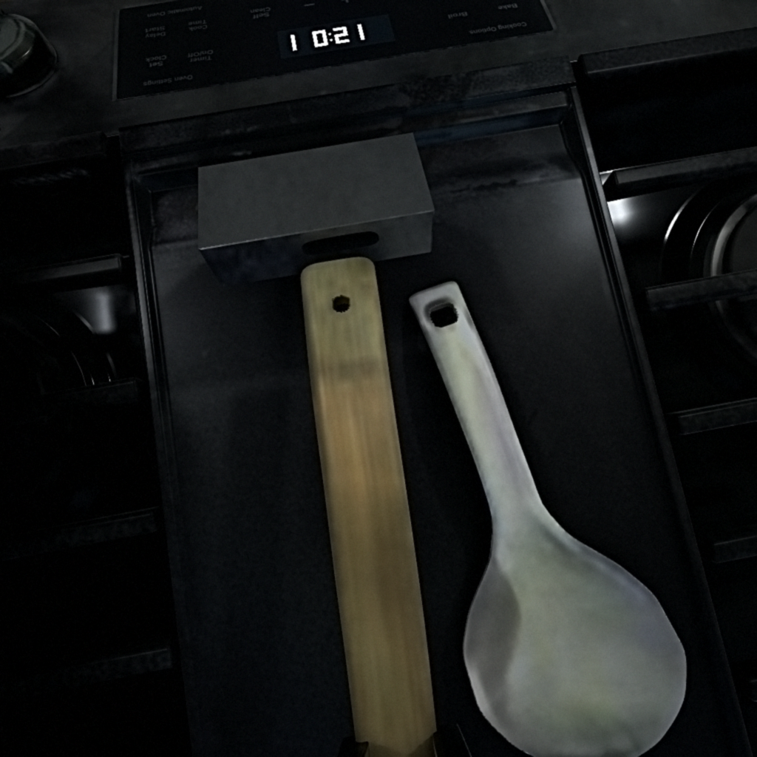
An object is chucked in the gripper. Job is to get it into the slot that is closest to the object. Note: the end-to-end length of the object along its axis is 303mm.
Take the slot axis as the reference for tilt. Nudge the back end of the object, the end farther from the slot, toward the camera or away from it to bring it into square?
Toward the camera

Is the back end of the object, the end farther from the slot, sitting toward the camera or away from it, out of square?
Away from it

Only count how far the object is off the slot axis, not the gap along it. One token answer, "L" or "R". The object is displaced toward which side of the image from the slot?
L

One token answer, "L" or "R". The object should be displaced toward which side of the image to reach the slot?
R

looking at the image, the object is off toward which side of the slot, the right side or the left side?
the left side

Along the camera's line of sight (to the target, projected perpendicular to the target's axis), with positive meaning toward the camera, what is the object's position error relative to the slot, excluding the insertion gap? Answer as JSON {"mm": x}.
{"mm": -2}

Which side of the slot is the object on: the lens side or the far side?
the far side

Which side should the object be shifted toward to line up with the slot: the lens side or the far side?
the lens side
